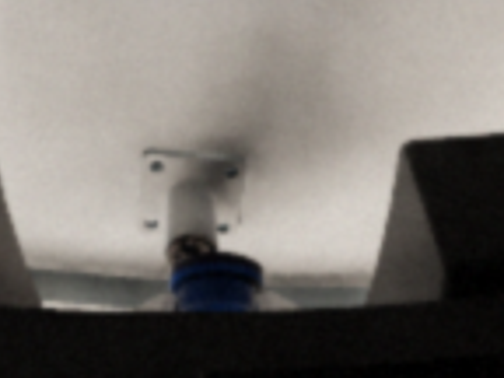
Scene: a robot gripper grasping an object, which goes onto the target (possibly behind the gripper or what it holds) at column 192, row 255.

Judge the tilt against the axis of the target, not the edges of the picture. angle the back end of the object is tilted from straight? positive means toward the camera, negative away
-22.9°
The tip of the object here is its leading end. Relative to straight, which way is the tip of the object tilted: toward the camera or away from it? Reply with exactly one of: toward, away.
toward
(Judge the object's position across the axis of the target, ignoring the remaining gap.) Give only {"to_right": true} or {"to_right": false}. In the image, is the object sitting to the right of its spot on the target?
{"to_right": true}
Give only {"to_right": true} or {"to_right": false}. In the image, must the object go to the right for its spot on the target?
{"to_right": false}
